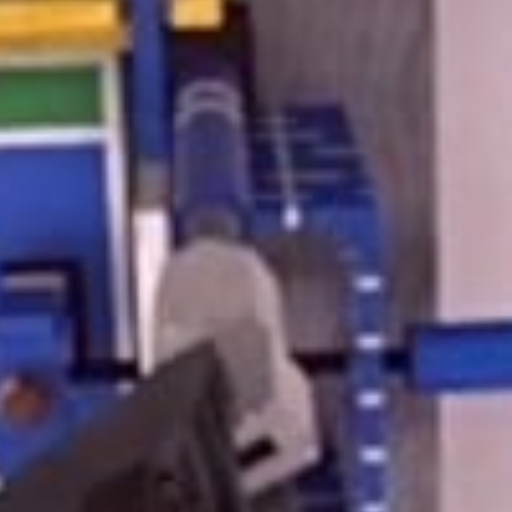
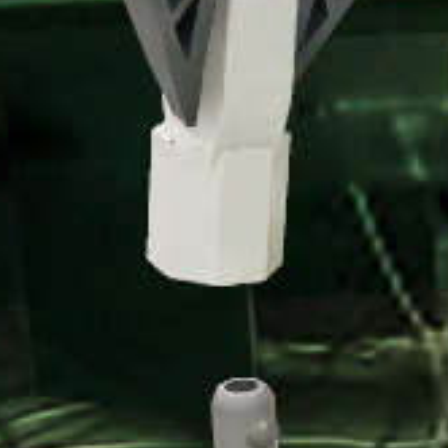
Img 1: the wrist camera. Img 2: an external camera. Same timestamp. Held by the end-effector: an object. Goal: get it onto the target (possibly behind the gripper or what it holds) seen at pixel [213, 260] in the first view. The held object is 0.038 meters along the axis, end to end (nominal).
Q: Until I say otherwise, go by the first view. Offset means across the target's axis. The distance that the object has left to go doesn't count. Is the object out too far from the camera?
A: No
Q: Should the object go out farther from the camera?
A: Yes
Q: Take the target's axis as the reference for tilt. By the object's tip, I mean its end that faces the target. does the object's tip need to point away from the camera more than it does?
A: yes
